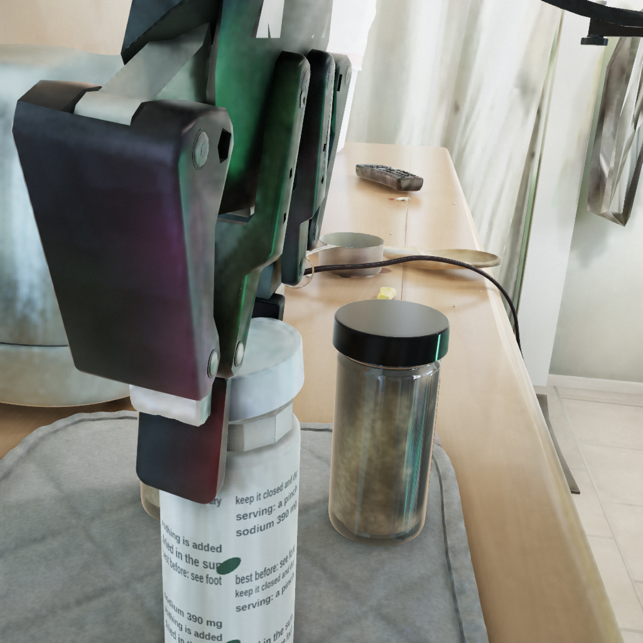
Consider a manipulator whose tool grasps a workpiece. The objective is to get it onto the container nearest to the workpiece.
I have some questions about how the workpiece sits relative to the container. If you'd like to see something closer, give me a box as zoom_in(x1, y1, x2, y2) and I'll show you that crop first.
zoom_in(140, 290, 370, 520)
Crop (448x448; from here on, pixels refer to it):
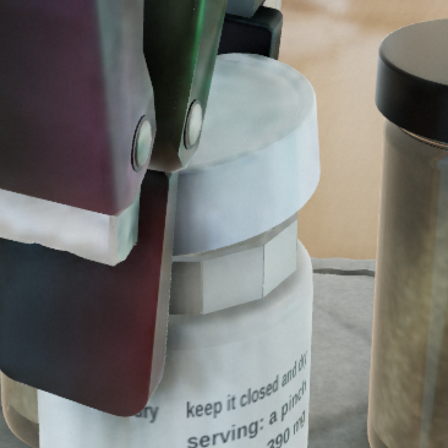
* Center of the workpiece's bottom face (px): [171, 182]
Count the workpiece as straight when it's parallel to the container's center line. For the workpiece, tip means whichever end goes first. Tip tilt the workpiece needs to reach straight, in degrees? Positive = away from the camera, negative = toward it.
-2°
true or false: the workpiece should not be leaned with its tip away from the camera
true
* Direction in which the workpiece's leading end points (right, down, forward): [0.04, 0.92, 0.39]
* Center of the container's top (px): [175, 202]
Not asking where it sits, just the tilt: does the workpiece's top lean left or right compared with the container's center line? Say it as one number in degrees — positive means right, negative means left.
-5
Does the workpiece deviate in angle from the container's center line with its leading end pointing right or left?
Right
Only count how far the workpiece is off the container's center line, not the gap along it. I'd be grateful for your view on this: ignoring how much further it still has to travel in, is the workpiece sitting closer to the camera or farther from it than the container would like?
closer
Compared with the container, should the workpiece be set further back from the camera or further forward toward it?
Further back
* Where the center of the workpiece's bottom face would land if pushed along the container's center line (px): [171, 213]
